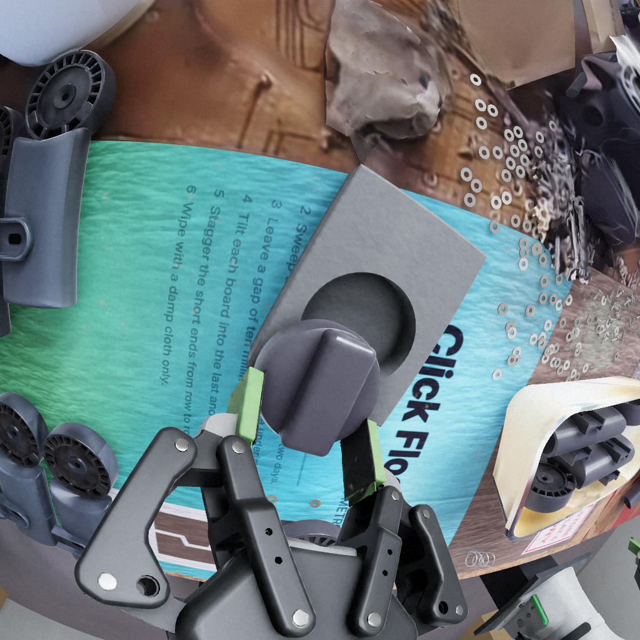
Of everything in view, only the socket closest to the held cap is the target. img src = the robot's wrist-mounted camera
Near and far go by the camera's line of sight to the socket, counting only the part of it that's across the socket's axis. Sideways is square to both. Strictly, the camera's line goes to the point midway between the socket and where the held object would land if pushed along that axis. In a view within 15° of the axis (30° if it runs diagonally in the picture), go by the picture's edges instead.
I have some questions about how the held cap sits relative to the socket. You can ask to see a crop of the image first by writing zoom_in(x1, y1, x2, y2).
zoom_in(190, 200, 500, 510)
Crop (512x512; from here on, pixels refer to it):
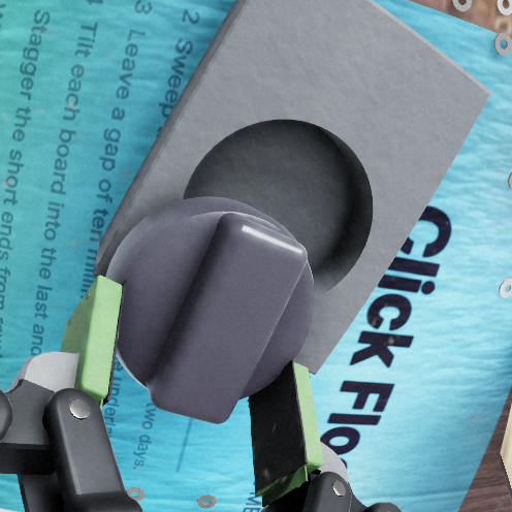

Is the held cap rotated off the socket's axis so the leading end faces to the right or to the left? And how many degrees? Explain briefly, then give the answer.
Leading end at (204,295)
30 mm back along its center line: (232,333)
If it were straight, that would be at (216,344)
The difference has a component of 19.6 px to the right
At about 3.87 px/mm, that's 19.6 / 3.87 = 5.1 mm
Its rear end leans asin(5.1 / 30) = 10° that way, so its leading end points to the left
Final answer: left, 10°

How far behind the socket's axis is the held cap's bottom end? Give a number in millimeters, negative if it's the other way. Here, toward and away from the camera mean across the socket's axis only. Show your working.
Leading end at (204,295), socket at (280,219)
Gap along the axis ≈ 7.4 mm
Pushed straight in, it lands at (201,286)
Its miss has a component of 26.5 px away from the viewer
Scale that way ≈ 2.92 px/mm
Offset = 26.5 / 2.92 = 9.1 mm
Final answer: 9.1

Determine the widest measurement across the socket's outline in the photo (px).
199 px

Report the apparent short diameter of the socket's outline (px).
184 px

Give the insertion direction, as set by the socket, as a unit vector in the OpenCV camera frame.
[-0.12, -0.26, 0.96]

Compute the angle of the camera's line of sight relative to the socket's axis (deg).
22°

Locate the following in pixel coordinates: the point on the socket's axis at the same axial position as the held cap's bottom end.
(286,226)
